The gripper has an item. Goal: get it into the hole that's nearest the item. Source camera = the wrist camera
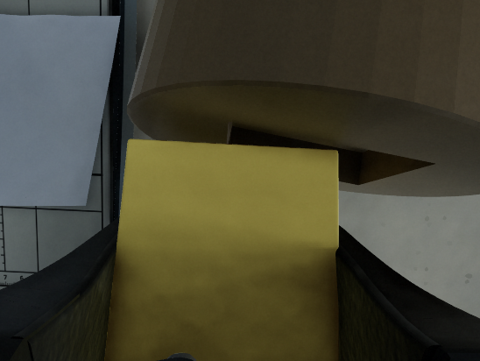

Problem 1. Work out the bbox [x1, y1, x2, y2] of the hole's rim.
[225, 120, 436, 185]
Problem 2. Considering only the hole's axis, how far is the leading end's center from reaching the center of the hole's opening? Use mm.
5.5 mm
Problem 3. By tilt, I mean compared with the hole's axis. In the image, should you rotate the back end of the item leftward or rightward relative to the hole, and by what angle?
Leftward, 9°
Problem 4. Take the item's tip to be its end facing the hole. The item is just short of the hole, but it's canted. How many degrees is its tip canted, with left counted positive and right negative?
+9°
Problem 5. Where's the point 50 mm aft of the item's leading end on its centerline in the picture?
(225, 305)
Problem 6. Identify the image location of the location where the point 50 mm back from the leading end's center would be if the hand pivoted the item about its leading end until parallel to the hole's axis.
(202, 302)
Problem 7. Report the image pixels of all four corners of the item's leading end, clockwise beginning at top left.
(126, 137), (339, 148), (297, 174), (161, 168)
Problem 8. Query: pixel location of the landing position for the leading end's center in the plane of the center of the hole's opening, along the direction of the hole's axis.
(234, 146)
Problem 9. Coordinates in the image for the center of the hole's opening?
(308, 160)
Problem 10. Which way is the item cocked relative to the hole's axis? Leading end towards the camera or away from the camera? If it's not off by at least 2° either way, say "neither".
neither
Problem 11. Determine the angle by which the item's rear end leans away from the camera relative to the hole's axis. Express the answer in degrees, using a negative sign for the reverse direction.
1
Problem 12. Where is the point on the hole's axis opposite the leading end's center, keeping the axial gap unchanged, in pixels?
(305, 174)
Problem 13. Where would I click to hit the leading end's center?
(231, 160)
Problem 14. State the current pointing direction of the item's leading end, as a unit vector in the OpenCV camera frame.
[0.04, -0.98, 0.18]
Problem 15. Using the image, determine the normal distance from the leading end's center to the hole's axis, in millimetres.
27.5 mm
